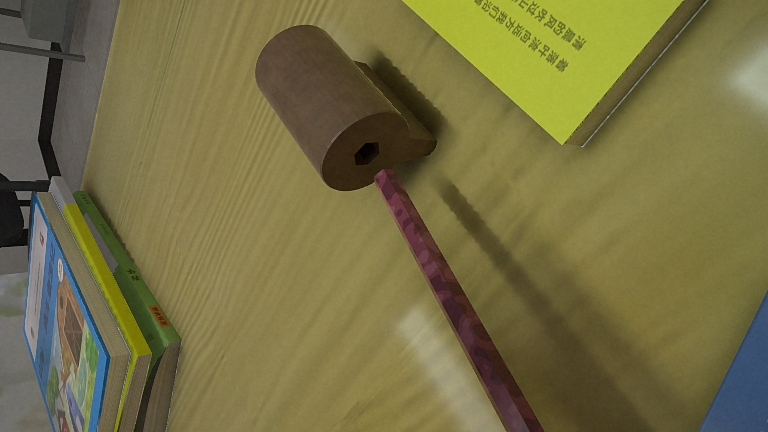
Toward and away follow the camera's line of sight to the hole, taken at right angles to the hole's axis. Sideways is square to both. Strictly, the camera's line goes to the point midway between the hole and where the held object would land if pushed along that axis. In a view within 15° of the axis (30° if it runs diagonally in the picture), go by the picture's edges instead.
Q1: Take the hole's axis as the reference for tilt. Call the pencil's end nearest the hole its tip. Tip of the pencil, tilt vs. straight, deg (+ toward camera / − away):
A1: -8°
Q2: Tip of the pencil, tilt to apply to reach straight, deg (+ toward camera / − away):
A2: 8°
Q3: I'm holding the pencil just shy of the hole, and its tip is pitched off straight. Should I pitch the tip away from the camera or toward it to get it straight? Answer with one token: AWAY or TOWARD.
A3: TOWARD
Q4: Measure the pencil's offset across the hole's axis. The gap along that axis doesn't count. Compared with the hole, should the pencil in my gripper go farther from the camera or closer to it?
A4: It should go closer to the camera.
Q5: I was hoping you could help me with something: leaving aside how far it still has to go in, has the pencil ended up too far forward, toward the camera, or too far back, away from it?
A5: back
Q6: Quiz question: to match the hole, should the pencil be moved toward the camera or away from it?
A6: Toward it
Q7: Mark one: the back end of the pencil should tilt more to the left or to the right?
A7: right
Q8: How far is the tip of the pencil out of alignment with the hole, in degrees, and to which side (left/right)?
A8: 7 degrees, right
